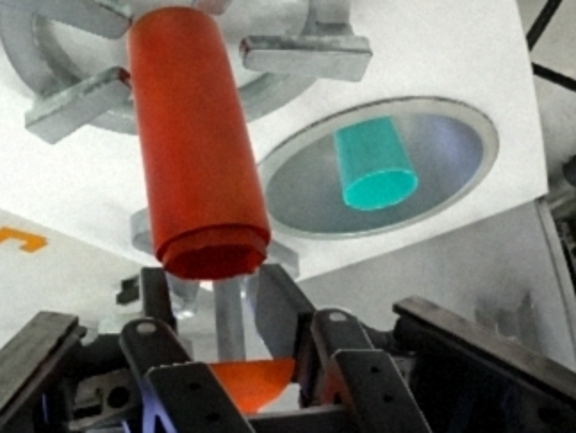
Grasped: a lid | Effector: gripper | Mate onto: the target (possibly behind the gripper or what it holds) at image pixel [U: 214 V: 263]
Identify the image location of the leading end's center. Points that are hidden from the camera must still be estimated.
(228, 363)
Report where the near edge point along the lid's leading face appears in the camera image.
(228, 359)
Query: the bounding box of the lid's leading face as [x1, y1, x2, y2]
[162, 358, 295, 366]
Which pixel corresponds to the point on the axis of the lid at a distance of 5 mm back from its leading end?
(229, 381)
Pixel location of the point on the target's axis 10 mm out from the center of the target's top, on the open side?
(217, 297)
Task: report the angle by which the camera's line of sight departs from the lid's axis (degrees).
87.3 degrees
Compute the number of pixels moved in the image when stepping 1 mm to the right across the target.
3.5
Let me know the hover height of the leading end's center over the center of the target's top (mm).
28.4 mm
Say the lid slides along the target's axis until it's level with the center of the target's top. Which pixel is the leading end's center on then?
(221, 264)
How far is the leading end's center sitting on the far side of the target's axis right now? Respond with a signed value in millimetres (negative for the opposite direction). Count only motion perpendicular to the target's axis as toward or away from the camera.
0.6
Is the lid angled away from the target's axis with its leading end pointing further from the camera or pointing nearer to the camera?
nearer
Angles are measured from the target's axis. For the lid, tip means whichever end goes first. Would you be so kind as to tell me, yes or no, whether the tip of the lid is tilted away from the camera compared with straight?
No
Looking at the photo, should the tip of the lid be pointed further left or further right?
It should be pointed further left.
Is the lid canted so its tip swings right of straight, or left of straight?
Right
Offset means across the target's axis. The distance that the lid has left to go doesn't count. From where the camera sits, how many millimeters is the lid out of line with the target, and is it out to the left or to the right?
1.7 mm, to the right
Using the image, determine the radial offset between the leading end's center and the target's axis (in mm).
1.8 mm
